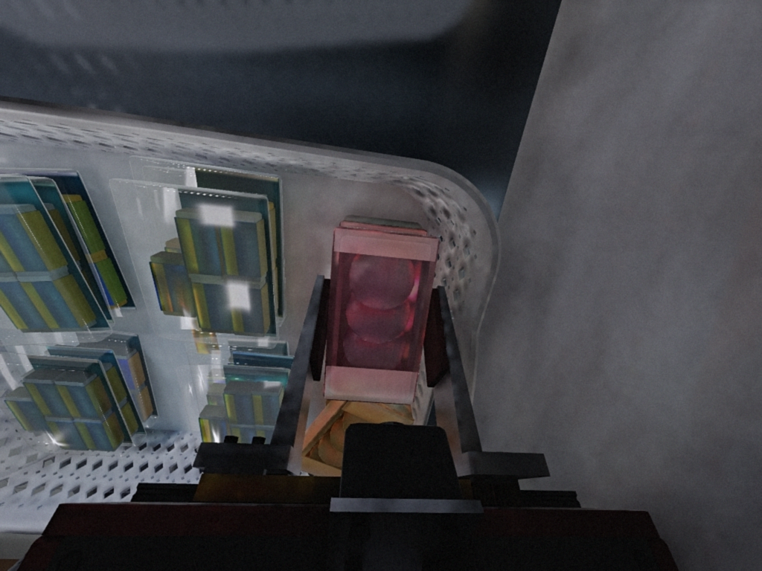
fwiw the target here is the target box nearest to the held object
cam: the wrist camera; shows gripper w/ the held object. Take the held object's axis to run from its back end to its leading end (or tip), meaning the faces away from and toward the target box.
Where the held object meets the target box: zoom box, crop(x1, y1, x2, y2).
crop(240, 150, 540, 450)
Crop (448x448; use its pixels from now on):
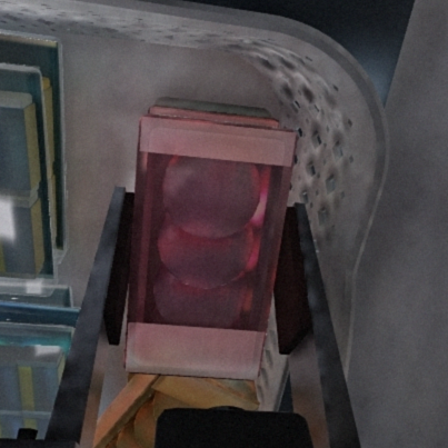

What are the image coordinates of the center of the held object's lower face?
(203, 238)

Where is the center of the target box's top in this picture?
(201, 221)

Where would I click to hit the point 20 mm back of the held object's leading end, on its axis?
(204, 258)

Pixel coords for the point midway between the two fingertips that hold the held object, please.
(207, 218)

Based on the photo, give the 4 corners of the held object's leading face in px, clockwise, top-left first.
(149, 113), (281, 127), (249, 344), (133, 336)

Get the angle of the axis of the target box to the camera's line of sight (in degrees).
28°

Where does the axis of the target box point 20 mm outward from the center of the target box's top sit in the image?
(202, 247)

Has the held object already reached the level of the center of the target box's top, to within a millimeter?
no

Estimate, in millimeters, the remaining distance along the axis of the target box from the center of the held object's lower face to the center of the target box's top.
14.1 mm

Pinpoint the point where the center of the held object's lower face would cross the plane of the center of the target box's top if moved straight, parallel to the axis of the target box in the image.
(202, 220)

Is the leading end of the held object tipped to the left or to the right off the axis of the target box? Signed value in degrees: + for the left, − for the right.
1

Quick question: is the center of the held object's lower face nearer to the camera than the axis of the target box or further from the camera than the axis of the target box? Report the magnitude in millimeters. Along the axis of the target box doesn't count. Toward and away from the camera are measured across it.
nearer, 0.2 mm

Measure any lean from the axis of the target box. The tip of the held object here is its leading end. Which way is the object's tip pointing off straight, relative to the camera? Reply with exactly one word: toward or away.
away

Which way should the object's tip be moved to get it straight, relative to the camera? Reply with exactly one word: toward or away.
toward
